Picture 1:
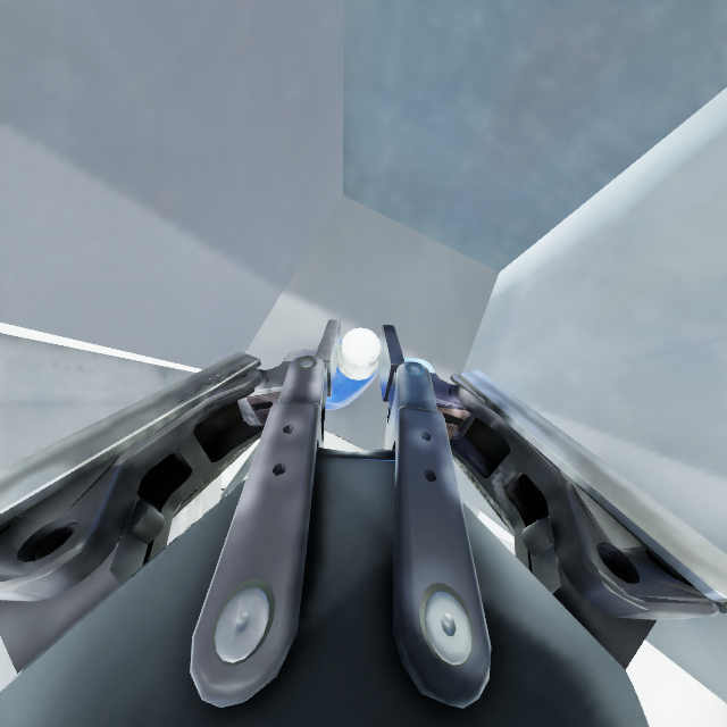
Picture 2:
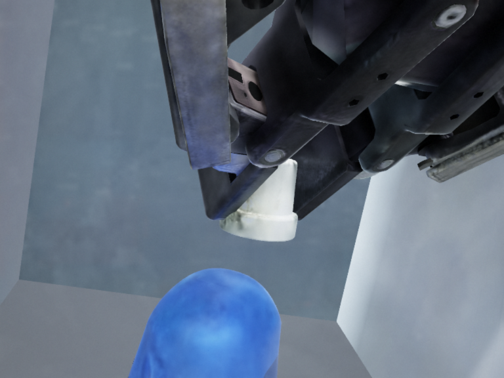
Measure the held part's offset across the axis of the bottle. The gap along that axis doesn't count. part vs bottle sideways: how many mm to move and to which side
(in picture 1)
11.4 mm, left
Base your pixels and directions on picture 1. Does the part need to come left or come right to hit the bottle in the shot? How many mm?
Left, 11.4 mm
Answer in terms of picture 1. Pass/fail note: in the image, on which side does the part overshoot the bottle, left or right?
Right
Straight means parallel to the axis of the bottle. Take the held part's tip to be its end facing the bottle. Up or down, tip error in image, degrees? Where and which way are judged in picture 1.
Down 3°
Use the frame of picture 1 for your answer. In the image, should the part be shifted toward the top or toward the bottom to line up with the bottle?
Toward the bottom
